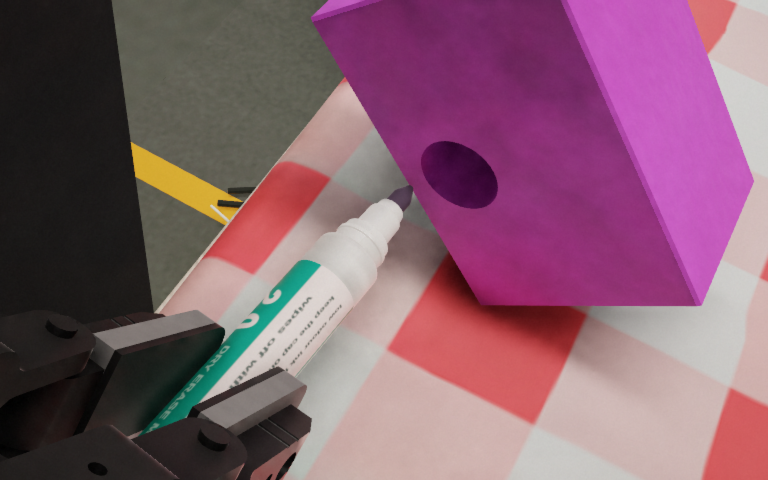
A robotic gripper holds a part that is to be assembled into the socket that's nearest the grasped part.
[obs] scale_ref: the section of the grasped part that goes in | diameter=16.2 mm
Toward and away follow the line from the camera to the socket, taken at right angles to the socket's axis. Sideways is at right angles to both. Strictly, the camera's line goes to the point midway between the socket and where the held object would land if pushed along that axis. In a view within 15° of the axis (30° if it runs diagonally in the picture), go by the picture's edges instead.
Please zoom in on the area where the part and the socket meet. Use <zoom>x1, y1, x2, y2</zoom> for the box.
<zoom>230, 50, 580, 400</zoom>
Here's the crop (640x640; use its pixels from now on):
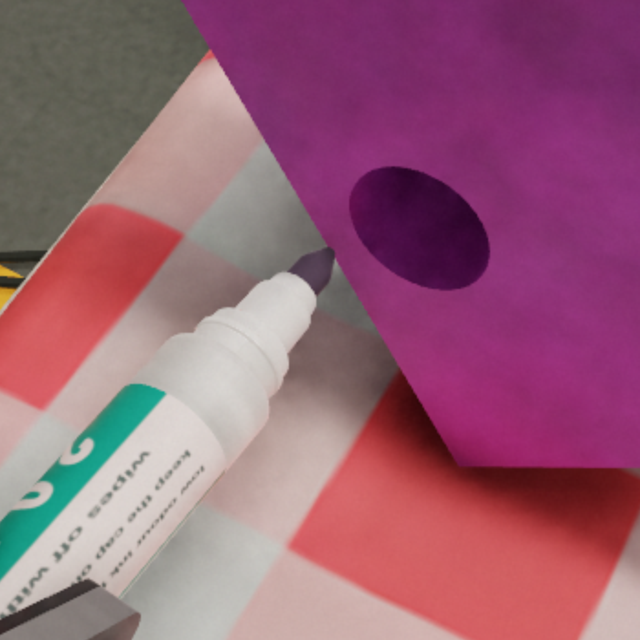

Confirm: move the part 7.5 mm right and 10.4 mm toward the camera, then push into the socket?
Not yet. Tilt the part's tail end 3° right and 3° toward the camera, pivoting on its leading end. Then make that move, and push it straight in.
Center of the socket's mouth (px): [418, 229]
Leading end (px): [331, 250]
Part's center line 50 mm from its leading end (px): [101, 513]
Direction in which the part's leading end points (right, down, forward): [0.56, -0.65, 0.52]
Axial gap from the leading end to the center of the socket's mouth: 3.1 mm
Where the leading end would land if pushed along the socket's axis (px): [342, 236]
